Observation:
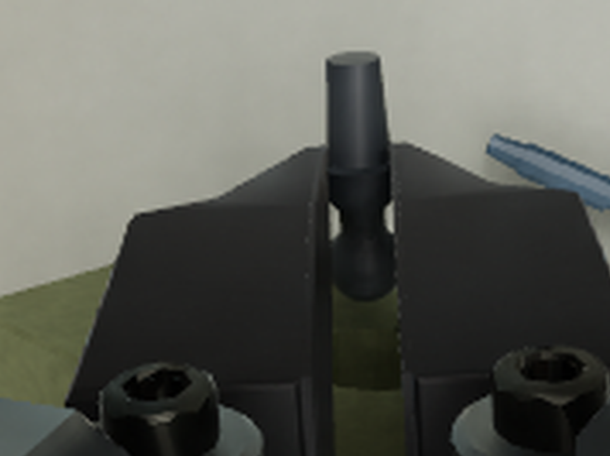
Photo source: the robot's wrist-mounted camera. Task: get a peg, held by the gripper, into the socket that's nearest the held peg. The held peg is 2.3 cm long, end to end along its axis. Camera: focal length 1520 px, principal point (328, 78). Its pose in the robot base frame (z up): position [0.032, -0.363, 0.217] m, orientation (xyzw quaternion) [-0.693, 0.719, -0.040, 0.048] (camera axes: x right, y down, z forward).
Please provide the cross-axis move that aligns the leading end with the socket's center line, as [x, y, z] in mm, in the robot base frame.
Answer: [-3.4, -0.6, 9.3]
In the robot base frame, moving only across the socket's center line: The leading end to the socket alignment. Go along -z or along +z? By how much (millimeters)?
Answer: +z, 9.3 mm
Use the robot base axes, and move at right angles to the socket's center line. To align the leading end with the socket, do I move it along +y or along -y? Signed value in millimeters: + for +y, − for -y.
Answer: -0.6
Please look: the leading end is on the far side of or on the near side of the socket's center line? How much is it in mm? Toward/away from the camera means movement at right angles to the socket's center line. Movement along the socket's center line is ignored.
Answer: Far side, 9.8 mm
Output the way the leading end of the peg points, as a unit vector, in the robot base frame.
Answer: [-0.92, -0.02, -0.39]
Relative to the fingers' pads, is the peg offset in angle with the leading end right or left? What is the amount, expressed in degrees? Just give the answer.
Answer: Left, 0.1°
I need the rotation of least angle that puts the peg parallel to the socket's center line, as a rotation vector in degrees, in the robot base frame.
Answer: [1, 3, -3]
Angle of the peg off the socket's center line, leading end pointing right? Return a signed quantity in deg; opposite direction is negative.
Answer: 3.5
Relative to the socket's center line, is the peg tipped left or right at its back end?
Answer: Left
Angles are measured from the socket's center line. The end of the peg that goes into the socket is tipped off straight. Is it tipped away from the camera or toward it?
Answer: away
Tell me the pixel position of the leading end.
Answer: (367, 299)
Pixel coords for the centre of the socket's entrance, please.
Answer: (376, 358)
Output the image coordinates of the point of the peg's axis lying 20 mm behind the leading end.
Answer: (355, 90)
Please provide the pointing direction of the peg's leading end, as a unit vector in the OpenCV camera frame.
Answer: [0.06, 0.96, 0.27]
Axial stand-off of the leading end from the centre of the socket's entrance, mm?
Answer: 1.6 mm
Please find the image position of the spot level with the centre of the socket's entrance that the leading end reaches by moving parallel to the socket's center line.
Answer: (367, 315)
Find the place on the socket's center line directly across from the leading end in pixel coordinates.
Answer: (376, 341)
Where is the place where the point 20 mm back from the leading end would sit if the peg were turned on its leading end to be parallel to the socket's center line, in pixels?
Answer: (369, 87)
